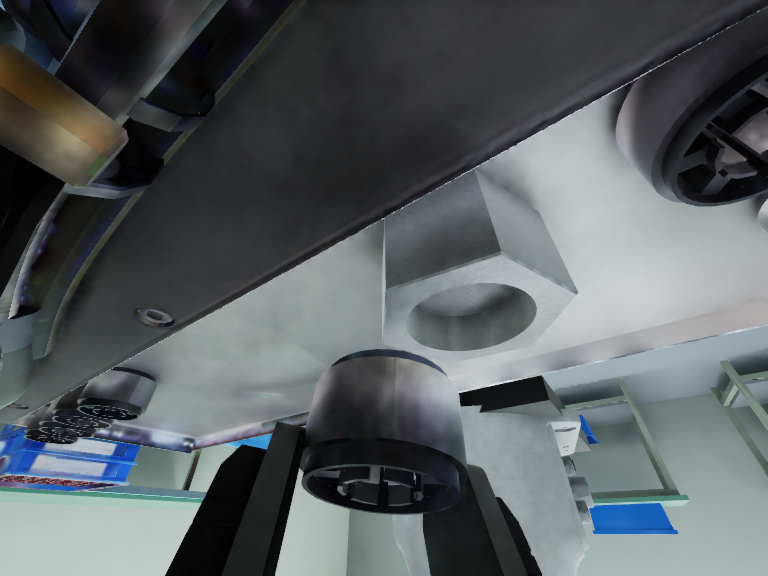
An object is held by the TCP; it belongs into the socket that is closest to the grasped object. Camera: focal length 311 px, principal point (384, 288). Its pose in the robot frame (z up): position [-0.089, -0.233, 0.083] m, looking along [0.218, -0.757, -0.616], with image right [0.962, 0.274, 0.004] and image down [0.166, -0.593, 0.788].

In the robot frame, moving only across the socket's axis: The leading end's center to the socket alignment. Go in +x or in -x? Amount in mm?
+x, 23.5 mm
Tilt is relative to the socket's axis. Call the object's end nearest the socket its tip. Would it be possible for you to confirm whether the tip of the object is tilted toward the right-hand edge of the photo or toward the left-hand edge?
It is tilted toward the right-hand edge.
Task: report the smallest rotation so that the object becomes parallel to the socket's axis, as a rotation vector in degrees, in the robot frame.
[8, 7, 0]
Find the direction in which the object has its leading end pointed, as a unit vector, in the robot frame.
[0.12, -0.15, -0.98]
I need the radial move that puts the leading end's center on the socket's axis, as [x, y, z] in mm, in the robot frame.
[23.5, 6.9, 0.0]
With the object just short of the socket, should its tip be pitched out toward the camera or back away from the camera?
Out toward the camera
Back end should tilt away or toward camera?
away
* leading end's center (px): (387, 386)
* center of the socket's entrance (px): (469, 322)
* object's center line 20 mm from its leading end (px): (381, 471)
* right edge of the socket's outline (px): (535, 316)
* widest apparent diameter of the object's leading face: 124 px
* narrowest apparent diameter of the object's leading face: 66 px
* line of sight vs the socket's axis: 60°
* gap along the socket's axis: 19.4 mm
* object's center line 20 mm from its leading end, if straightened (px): (388, 476)
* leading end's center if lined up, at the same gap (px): (482, 386)
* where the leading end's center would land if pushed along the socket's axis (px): (387, 323)
